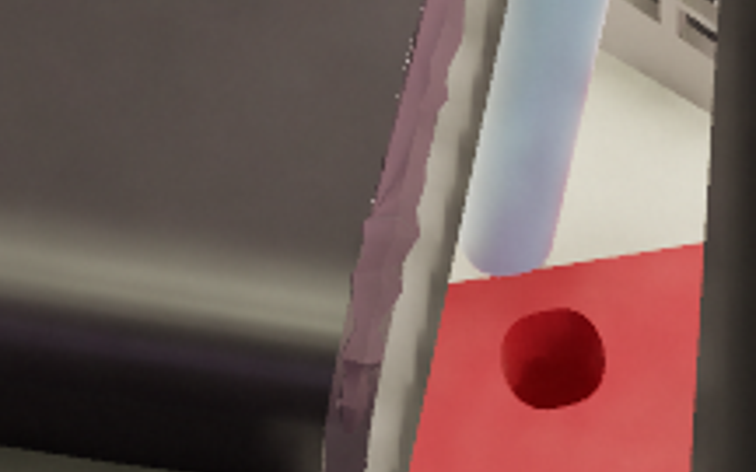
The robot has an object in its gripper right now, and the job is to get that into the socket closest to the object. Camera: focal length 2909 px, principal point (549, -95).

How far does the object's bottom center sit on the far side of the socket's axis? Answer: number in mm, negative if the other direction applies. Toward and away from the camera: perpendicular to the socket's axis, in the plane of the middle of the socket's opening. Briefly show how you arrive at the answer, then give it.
Bottom at (505, 236), socket at (553, 358)
Gap along the axis ≈ 9.7 mm
Pushed straight in, it lands at (512, 278)
Its miss has a component of 84.9 px to the far side
Scale that way ≈ 11.54 px/mm
Offset = 84.9 / 11.54 = 7.4 mm
Final answer: 7.4
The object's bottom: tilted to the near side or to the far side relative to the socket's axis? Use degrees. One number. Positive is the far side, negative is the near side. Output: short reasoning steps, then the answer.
If it were straight, the object would be seen about 21° from end-on
It's seen about 18° from end-on
Its back end leans 21 - 18 = 3° to the near side, so its bottom points to the far side
Final answer: 3
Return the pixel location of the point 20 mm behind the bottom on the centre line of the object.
(521, 152)
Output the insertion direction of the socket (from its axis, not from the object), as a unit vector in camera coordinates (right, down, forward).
[0.05, 0.46, 0.88]
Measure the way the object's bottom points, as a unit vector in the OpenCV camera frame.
[-0.07, 0.42, 0.91]
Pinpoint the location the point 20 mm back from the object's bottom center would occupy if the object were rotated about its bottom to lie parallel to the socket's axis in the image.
(489, 138)
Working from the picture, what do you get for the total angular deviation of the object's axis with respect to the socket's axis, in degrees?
8 degrees
